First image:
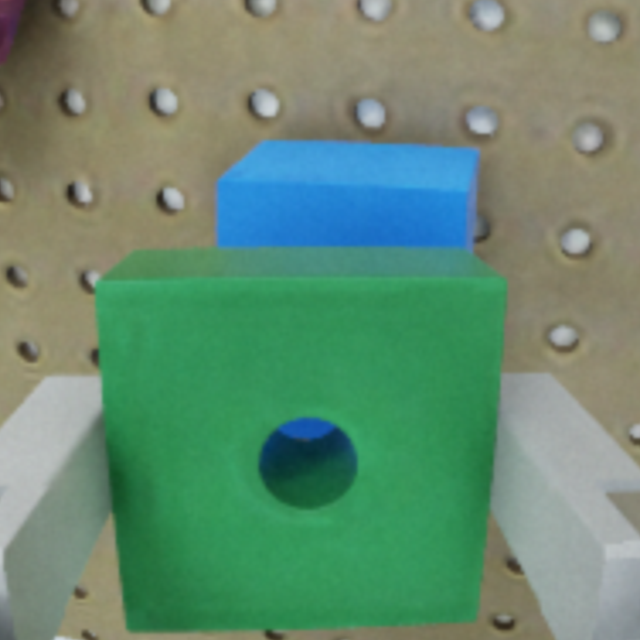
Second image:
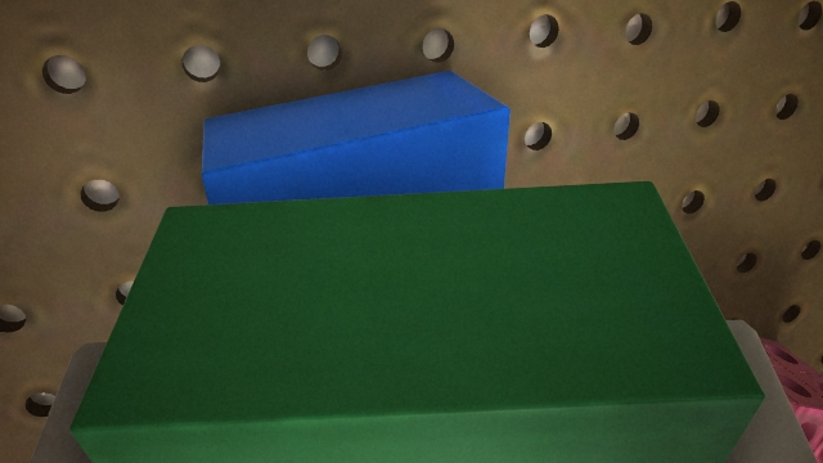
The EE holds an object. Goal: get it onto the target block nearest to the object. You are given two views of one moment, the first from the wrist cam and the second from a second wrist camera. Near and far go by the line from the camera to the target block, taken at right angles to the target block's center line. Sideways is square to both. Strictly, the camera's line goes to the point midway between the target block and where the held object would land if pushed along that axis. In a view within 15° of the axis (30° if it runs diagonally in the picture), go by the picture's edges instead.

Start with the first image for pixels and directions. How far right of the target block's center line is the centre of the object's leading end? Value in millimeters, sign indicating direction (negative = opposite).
1.9
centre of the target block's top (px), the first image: [330, 323]
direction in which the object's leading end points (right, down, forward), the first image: [-0.04, -0.34, 0.94]
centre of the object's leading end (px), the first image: [299, 405]
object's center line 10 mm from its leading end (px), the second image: [414, 397]
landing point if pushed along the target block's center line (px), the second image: [375, 264]
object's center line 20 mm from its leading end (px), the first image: [301, 444]
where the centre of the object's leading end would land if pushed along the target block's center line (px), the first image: [330, 343]
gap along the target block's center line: 25.5 mm
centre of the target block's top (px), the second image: [377, 284]

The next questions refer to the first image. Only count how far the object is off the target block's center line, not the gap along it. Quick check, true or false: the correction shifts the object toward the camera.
True

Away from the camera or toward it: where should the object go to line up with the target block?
Toward it

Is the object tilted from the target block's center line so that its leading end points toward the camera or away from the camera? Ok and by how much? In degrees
19° away
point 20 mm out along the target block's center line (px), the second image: [405, 345]

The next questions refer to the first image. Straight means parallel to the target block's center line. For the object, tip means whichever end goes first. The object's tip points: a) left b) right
a

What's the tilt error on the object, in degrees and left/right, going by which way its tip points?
8° left
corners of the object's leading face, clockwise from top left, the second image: [158, 199], [653, 180], [579, 437], [255, 448]
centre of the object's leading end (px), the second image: [412, 342]

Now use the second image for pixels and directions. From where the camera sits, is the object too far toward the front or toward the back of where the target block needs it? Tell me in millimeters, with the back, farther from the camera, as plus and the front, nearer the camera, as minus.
-4.5 mm

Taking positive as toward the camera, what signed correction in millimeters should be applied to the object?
-4.5 mm
